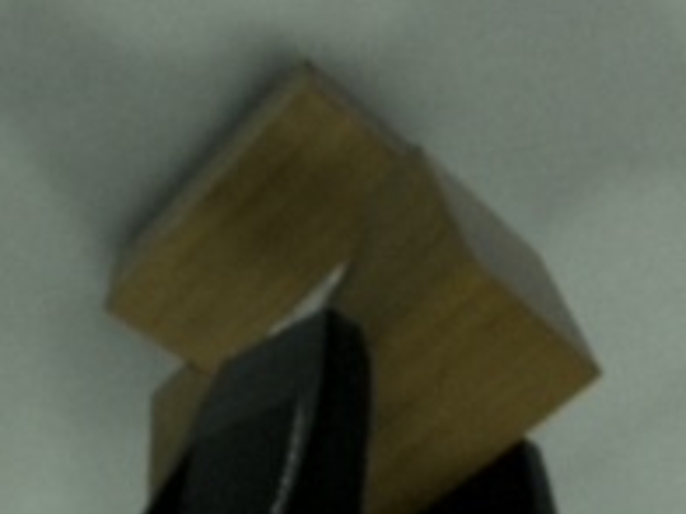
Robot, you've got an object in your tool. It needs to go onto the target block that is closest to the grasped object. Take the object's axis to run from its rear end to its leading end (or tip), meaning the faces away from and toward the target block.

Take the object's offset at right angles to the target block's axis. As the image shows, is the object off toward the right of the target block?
Yes
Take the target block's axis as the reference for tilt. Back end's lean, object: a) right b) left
a
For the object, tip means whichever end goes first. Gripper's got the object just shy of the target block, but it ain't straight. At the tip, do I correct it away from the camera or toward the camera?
Away
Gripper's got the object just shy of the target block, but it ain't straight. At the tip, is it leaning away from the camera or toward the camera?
Toward
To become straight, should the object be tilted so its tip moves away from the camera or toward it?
It should be tilted so its tip moves away from the camera.
